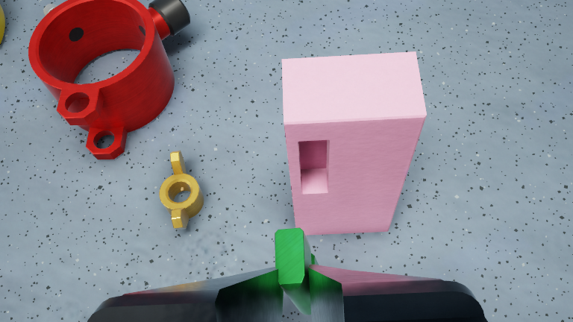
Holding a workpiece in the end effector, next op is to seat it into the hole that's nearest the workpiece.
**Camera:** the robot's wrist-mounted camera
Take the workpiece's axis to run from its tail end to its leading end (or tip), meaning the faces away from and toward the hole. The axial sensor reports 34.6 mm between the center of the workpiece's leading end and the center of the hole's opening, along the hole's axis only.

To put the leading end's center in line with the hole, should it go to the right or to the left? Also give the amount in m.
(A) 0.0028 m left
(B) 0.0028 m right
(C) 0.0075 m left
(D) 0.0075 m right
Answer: D
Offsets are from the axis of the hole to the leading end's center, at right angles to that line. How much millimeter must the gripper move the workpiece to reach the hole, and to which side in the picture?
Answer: 7.5 mm to the right
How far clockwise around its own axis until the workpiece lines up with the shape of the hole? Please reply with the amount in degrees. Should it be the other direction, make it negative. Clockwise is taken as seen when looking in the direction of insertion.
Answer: 7
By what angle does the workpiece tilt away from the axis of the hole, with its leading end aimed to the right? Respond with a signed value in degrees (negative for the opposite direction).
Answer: 0
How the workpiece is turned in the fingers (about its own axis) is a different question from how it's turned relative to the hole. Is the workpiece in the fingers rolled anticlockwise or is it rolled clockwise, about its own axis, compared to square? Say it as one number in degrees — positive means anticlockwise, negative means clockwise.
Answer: 6
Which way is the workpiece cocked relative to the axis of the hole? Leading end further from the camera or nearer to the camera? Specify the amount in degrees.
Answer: 0°
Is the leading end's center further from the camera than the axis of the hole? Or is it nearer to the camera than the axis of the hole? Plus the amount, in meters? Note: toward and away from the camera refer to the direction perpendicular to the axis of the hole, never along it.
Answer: 0.0029 m nearer
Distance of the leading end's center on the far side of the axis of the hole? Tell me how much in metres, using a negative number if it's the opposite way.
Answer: -0.0029
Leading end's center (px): (299, 248)
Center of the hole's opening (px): (314, 169)
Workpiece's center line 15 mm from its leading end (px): (300, 288)
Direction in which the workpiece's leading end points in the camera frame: [-0.03, -0.89, 0.46]
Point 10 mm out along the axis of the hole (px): (315, 191)
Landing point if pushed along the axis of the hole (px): (296, 167)
